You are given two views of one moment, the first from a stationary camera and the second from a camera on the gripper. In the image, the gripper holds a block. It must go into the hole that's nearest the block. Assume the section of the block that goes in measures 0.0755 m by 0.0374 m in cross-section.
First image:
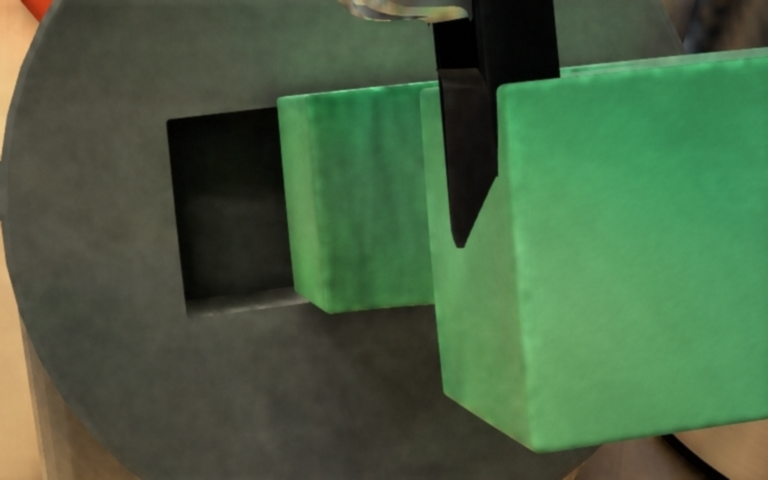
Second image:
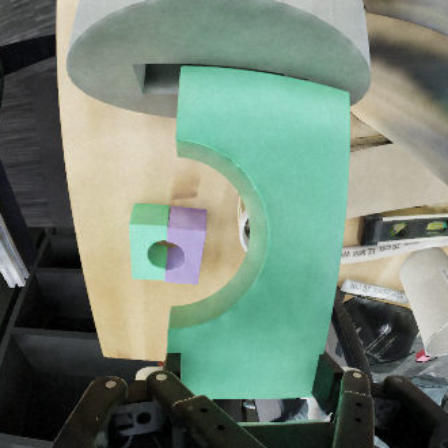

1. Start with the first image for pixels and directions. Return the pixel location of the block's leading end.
[474, 173]
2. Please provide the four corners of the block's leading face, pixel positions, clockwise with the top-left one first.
[273, 96], [648, 59], [663, 245], [293, 291]
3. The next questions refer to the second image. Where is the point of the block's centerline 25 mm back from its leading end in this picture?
[258, 134]
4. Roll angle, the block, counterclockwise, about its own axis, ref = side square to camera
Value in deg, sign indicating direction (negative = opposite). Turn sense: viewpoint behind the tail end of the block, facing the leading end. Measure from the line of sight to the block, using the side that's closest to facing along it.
-12
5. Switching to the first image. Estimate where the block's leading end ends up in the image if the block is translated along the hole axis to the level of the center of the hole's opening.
[472, 173]
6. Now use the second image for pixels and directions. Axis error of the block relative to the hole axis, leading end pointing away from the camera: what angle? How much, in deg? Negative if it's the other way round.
1
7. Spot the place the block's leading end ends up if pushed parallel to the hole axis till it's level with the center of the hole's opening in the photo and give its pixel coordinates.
[260, 85]
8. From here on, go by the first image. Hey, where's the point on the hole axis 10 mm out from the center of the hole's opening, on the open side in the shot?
[384, 198]
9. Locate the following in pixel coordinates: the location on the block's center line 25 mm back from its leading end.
[511, 178]
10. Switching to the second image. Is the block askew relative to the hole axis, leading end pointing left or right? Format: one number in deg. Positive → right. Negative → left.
0
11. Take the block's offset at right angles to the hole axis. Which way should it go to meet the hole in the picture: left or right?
Left
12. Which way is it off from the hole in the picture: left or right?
Right
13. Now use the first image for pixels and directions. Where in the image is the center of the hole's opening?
[372, 194]
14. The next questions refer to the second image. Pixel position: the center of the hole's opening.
[217, 82]
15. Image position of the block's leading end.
[260, 88]
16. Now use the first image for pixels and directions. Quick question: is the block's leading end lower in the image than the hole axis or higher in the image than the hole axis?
higher
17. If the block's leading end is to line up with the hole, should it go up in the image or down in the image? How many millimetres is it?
4 mm down
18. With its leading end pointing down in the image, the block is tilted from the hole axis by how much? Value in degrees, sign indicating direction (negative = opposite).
1
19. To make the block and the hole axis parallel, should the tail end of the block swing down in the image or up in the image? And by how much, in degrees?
1° down
